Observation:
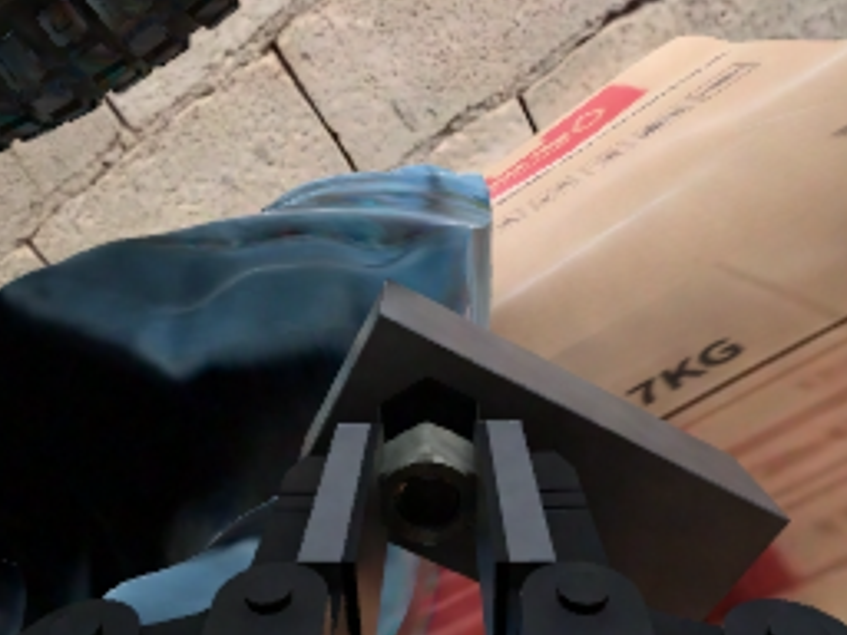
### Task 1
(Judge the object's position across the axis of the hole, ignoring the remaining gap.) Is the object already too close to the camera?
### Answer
No
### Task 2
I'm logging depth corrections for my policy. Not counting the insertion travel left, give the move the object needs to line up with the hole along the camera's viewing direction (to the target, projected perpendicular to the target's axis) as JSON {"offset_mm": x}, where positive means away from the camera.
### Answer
{"offset_mm": -1.9}
